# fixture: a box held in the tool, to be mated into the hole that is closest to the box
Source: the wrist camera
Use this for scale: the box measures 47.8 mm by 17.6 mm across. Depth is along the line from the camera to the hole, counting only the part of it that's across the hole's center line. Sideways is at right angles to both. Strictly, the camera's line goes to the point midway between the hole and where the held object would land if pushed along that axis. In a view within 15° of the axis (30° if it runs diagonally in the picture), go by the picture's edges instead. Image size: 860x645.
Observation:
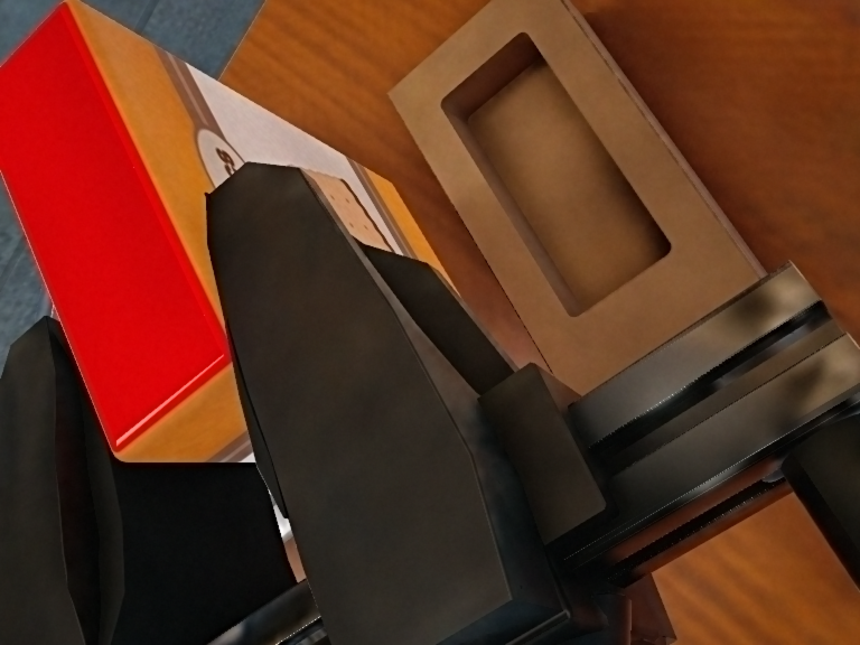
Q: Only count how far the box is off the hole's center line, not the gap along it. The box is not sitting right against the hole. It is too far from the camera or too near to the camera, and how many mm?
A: Too far from the camera, by 4.5 mm.

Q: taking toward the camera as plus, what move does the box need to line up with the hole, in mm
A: +4.5 mm

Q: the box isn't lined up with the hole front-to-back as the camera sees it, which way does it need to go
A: forward, toward the camera

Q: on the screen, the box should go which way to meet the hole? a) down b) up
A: b

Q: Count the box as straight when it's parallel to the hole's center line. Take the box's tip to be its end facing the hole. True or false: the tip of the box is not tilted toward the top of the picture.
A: True

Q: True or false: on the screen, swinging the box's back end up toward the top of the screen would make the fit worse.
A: True

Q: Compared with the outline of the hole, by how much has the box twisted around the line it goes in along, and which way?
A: Anticlockwise, 2°.

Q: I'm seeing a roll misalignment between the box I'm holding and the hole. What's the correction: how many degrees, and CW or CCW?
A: 2° CW
